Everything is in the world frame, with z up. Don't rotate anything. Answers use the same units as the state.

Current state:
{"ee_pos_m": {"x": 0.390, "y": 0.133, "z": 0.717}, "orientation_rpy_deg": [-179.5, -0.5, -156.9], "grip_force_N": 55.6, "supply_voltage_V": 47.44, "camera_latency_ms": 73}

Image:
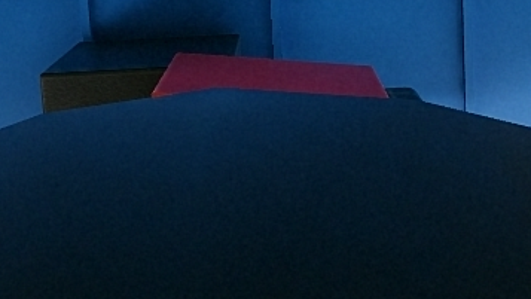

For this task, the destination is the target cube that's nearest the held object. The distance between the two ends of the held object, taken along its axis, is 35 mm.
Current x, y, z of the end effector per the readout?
{"x": 0.390, "y": 0.133, "z": 0.717}
